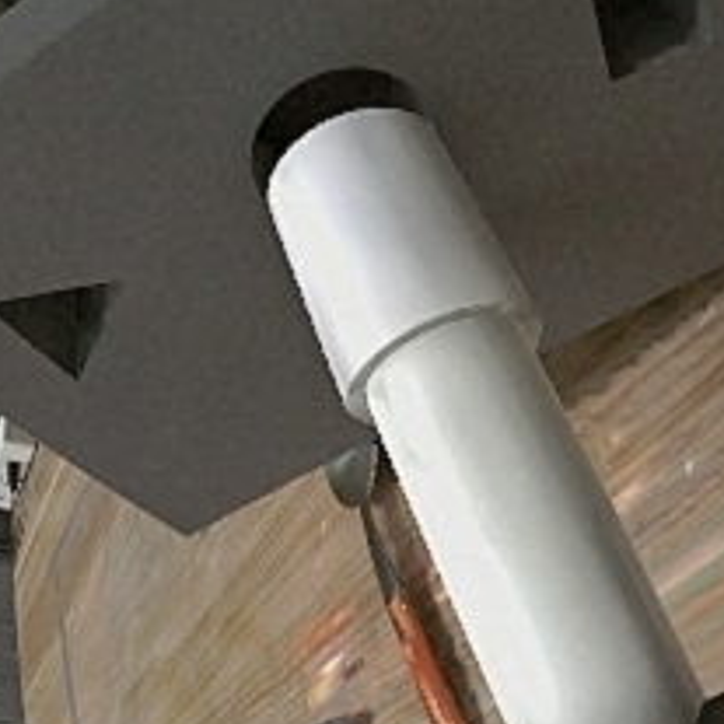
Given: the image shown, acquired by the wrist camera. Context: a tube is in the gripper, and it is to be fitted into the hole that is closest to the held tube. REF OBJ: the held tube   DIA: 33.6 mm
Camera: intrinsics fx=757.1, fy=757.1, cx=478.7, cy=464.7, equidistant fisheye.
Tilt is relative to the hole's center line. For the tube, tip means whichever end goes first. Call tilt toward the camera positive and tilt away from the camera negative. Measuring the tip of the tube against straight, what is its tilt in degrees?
+13°

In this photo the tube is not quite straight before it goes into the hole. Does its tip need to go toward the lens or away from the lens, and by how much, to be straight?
Away from the lens, 13°

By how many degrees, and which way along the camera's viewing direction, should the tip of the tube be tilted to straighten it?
13° away from the camera

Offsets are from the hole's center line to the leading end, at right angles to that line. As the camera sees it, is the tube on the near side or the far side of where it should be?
the far side
